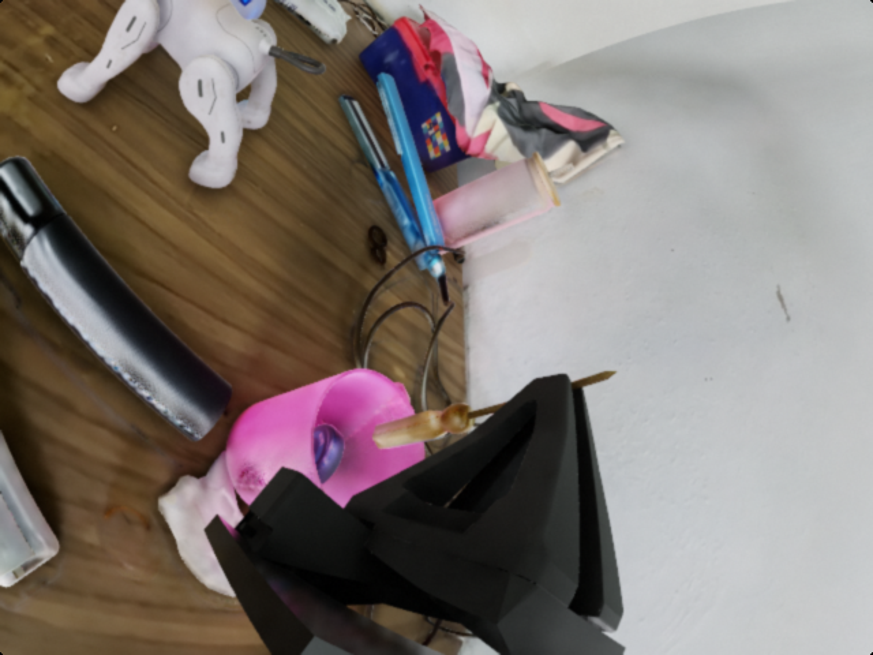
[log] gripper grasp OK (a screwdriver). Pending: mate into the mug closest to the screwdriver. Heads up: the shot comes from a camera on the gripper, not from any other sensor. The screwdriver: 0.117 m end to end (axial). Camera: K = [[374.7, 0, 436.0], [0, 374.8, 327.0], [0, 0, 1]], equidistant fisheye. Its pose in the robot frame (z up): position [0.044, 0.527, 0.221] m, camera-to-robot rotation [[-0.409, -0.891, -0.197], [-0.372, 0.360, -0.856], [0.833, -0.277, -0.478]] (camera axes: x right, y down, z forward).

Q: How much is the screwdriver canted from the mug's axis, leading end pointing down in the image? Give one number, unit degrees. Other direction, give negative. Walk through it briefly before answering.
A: Leading end at [379, 437]
50 mm back along its center line: [457, 418]
If it were straight, that would be at [468, 423]
The difference has a component of 5.8 px up in the image
At about 2.4 px/mm, that's 5.8 / 2.4 = 2.4 mm
Its tail end leans asin(2.4 / 50) = 3° that way, so its leading end points down in the image
=> 3

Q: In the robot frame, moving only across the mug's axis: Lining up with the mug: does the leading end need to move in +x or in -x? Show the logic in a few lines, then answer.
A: Move down in the image ≈ 5.7 mm, along [-0.85, 0.52, 0.00]
Move away from the camera ≈ 0.1 mm, along [-0.52, -0.85, 0.00]
x: 5.7 × -0.85 + 0.1 × -0.52 = -4.9 mm
=> -x

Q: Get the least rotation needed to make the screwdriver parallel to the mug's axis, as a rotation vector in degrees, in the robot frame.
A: [6, -7, 0]

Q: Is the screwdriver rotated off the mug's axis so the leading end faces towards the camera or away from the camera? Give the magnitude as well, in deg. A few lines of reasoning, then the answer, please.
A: Leading end at [379, 437]
50 mm back along its center line: [457, 418]
If it were straight, that would be at [468, 423]
The difference has a component of 9.1 px towards the camera
At about 1.15 px/mm, that's 9.1 / 1.15 = 7.9 mm
Its tail end leans asin(7.9 / 50) = 9° that way, so its leading end points away from the camera
=> 9° away

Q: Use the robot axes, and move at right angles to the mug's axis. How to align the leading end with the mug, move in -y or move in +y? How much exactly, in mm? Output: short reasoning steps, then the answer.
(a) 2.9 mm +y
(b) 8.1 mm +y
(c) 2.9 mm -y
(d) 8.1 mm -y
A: Move down in the image ≈ 5.7 mm, along [-0.85, 0.52, 0.00]
Move away from the camera ≈ 0.1 mm, along [-0.52, -0.85, 0.00]
y: 5.7 × 0.52 + 0.1 × -0.85 = 2.9 mm
=> a
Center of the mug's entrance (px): [376, 449]
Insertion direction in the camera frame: [-0.83, 0.28, 0.48]
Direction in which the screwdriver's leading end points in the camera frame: [-0.73, 0.34, 0.59]
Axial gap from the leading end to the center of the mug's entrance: 3.1 mm
